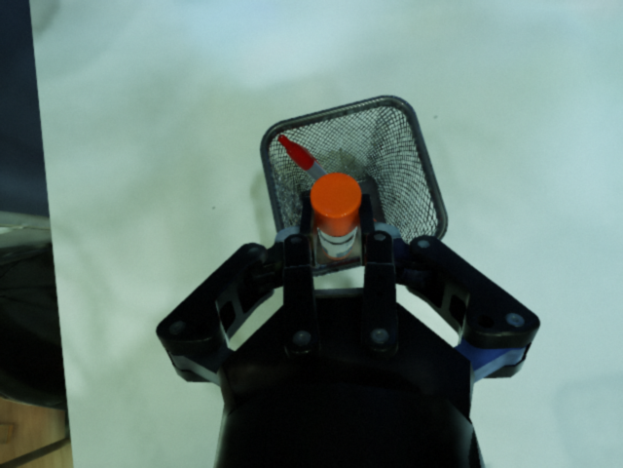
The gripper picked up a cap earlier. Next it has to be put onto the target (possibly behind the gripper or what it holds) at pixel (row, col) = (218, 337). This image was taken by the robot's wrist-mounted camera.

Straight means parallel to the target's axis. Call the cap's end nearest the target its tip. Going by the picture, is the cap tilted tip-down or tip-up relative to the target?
tip-down
